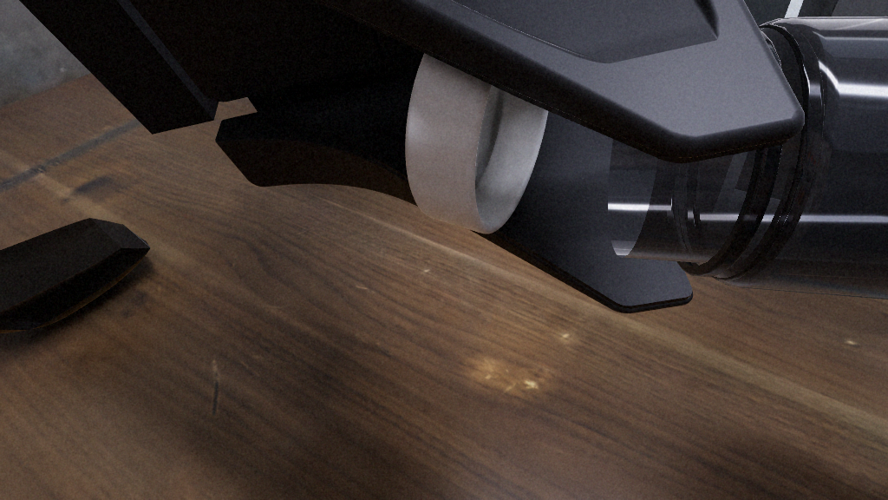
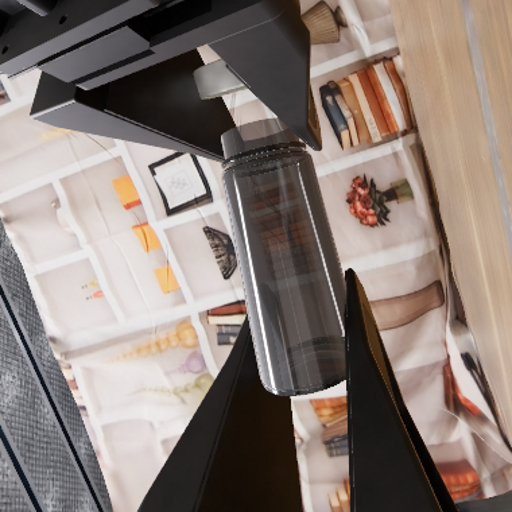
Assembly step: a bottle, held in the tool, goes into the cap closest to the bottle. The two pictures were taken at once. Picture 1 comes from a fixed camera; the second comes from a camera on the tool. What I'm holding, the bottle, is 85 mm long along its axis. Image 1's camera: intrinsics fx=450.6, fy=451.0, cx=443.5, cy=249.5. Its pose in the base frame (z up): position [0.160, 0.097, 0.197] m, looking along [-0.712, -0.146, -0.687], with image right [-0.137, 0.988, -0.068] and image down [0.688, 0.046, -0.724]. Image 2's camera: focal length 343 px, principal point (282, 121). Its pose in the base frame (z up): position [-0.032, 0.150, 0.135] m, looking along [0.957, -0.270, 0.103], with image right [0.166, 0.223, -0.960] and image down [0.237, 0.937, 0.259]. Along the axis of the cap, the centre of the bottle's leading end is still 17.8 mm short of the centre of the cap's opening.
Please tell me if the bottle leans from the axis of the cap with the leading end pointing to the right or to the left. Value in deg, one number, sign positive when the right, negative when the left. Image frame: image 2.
+3

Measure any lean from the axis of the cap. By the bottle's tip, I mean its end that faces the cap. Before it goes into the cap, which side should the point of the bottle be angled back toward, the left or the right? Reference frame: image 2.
It should be angled back toward the left.

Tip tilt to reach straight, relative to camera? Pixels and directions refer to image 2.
18° toward the camera.

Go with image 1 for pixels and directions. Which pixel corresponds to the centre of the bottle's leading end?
(629, 155)

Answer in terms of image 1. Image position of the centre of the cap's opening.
(518, 130)

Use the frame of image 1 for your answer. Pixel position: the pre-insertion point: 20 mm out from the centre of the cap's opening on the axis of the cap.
(645, 156)

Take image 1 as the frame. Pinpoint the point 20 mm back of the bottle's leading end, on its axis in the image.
(778, 161)

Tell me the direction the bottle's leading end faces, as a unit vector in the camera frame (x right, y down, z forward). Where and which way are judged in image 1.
[-0.98, -0.07, 0.16]

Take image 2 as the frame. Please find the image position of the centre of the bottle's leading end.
(258, 130)

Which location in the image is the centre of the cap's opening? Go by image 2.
(245, 87)

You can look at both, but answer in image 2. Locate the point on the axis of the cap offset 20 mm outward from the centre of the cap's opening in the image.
(259, 135)

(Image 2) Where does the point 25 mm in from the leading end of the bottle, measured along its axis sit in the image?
(272, 191)

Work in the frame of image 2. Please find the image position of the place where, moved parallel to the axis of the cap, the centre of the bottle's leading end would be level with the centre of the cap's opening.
(245, 87)

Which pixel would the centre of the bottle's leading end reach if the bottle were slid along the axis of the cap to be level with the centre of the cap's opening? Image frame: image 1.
(516, 132)
